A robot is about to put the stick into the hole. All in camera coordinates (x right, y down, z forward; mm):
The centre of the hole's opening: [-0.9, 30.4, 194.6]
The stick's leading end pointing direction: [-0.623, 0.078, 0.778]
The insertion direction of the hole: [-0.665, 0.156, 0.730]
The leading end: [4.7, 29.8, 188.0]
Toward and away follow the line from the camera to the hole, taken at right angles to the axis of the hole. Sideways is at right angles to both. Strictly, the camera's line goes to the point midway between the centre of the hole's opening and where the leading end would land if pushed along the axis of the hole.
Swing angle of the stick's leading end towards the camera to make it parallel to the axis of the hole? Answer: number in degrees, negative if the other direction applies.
3
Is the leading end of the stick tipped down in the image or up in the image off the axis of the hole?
Up
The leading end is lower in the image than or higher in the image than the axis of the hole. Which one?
Lower
